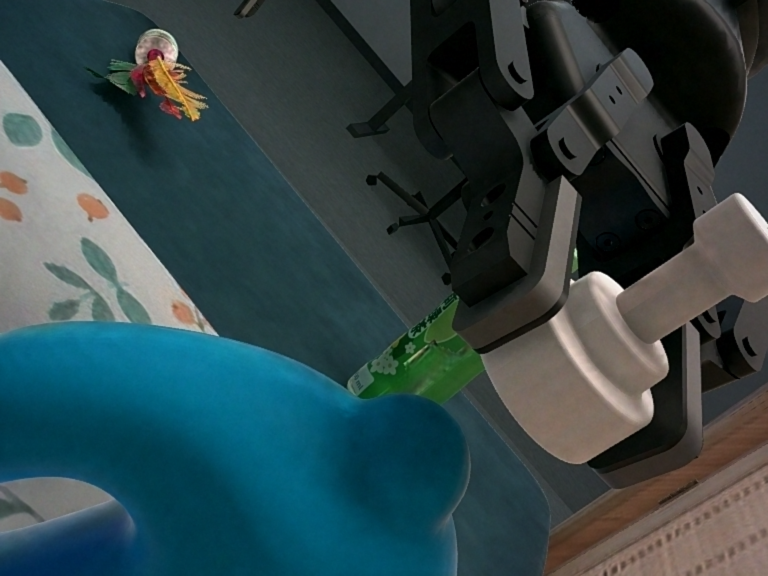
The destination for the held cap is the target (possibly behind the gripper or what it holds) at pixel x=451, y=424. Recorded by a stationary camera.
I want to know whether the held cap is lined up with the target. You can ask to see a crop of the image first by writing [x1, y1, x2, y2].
[350, 246, 680, 576]
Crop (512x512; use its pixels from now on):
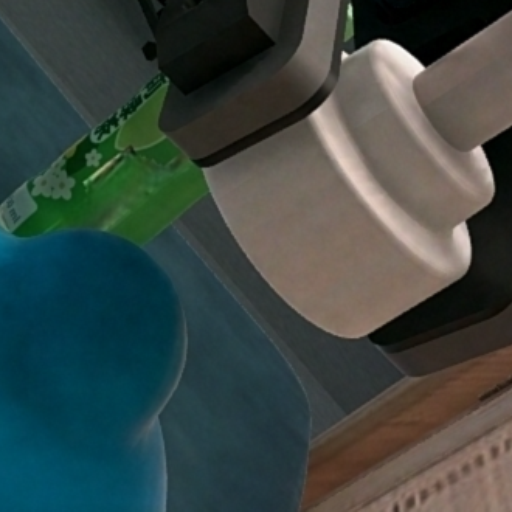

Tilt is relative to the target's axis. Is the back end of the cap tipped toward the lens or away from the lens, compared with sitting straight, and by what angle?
Toward the lens, 6°

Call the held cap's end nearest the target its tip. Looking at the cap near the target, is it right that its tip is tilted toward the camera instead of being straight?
No

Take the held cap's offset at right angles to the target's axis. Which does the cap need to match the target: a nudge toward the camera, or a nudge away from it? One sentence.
It needs a nudge toward the camera.

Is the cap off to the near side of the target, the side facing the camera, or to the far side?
far

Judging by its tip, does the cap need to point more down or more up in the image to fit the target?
down

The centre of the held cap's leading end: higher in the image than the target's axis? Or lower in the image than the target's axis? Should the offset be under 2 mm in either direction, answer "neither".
lower

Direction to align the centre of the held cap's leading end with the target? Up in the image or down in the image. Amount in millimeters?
up, 3.5 mm

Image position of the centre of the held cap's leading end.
(283, 216)

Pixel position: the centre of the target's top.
(158, 276)

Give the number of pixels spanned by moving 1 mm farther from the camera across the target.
2.7

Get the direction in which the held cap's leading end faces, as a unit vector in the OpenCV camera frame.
[-0.70, 0.56, 0.44]

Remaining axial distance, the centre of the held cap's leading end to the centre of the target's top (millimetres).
18.6 mm

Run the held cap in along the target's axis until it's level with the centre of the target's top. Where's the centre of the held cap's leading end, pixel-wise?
(177, 295)

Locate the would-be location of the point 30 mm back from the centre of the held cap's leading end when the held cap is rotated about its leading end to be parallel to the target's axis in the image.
(472, 76)
